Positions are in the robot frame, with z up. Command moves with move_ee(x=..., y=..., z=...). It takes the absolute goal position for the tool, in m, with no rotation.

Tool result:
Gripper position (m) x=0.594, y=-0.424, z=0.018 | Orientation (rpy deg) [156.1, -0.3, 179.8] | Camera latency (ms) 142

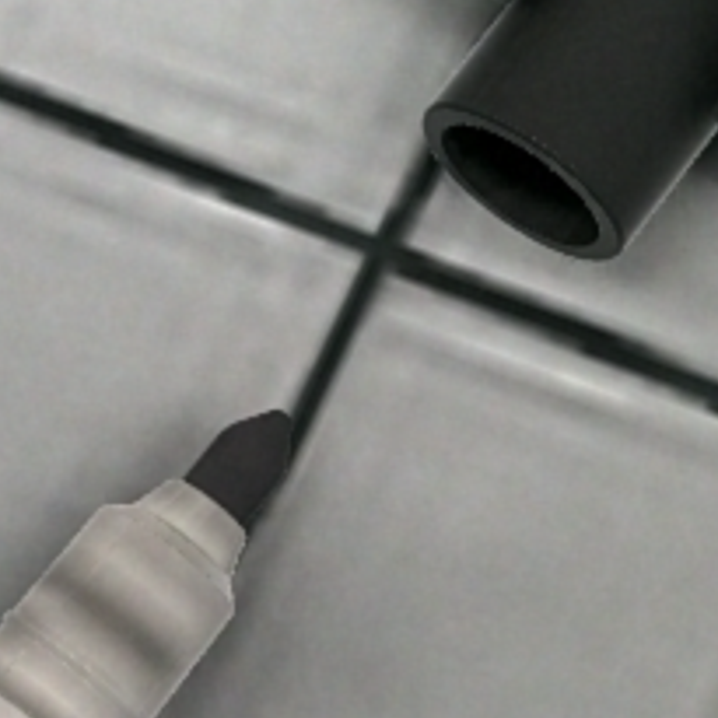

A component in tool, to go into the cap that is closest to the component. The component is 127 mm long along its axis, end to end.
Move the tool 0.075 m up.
move_ee(x=0.594, y=-0.424, z=0.093)
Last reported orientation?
[156.1, -0.3, 179.8]
